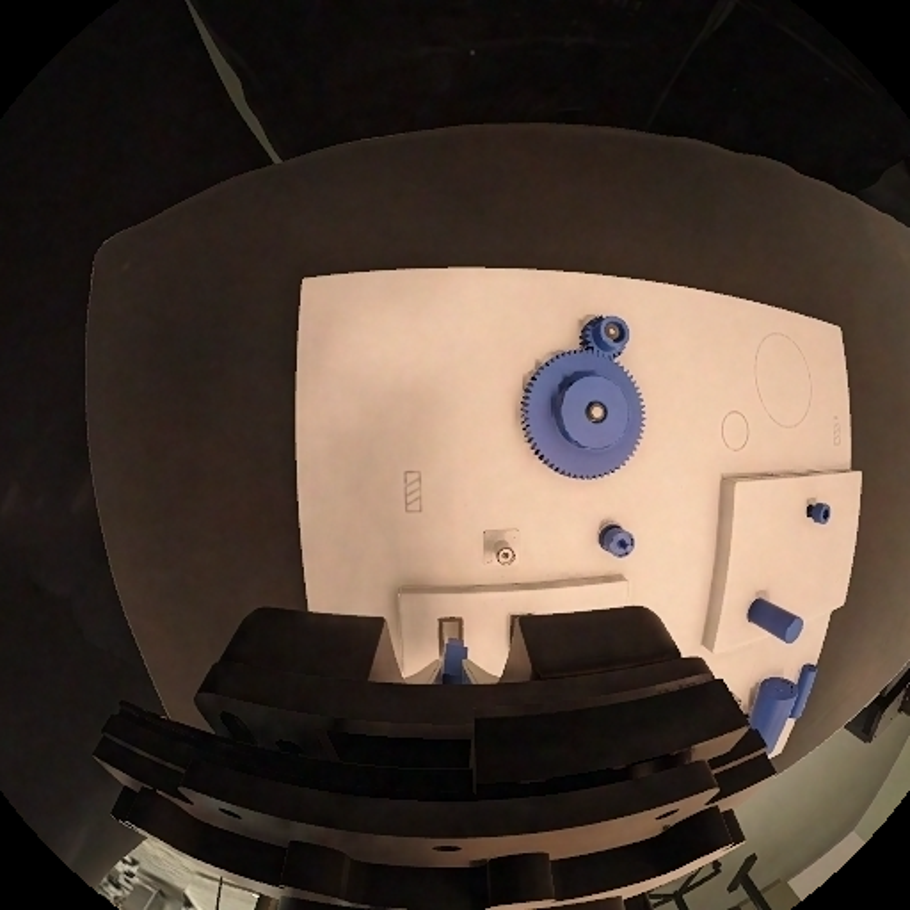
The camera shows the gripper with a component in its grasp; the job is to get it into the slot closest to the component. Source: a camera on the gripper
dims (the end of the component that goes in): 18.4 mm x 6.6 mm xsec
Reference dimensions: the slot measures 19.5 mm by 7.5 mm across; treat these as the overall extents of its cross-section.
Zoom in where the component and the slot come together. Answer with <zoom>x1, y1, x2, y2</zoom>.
<zoom>330, 580, 510, 760</zoom>
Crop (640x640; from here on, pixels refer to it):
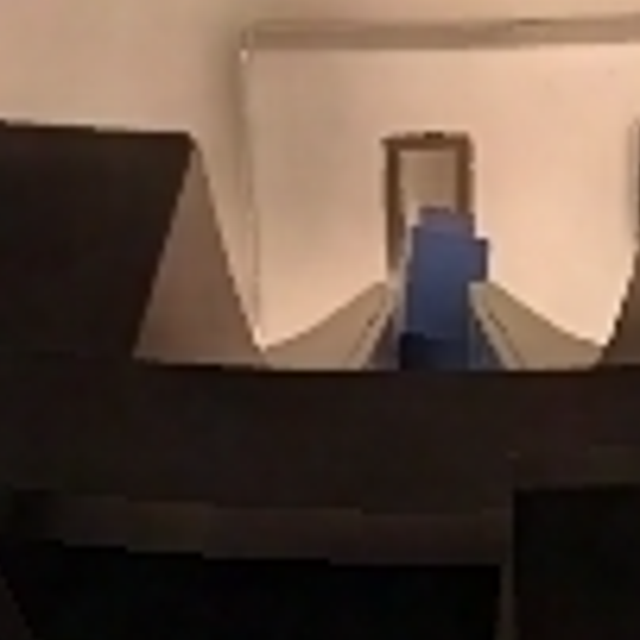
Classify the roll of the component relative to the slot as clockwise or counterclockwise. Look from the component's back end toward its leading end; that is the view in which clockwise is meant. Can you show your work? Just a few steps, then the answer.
Across its leading end, its midline runs from (403, 266) to (455, 275)
Matched to the slot, that would run from (403, 271) to (455, 270)
So it's rolled about 14° clockwise
Answer: Clockwise
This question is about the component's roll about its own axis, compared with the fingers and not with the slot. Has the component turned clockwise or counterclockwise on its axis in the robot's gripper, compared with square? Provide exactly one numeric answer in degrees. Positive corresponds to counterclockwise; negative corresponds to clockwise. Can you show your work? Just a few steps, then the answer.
Across its leading end, its midline runs from (403, 266) to (455, 275)
Square in the fingers, that would run from (403, 271) to (455, 271)
So it's rolled about 13° clockwise
Answer: -13
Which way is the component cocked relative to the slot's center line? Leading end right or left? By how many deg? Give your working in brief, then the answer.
Leading end at (429, 271)
20 mm back along its center line: (431, 347)
If it were straight, that would be at (430, 357)
The difference has a component of 1.1 px right
At about 8.94 px/mm, that's 1.1 / 8.94 = 0.1 mm
Its back end leans asin(0.1 / 20) = 0° that way
Answer: 0°
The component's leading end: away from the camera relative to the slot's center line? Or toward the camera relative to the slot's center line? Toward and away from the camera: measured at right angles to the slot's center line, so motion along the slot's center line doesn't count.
Toward
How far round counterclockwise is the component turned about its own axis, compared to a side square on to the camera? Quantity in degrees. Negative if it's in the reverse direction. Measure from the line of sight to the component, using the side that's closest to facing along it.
-14
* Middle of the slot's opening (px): (429, 209)
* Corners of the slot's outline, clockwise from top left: (400, 149), (455, 148), (457, 266), (404, 267)
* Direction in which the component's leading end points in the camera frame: [-0.02, 0.04, 1.00]
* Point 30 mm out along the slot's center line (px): (430, 323)
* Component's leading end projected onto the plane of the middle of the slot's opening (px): (428, 199)
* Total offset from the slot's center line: 1.7 mm
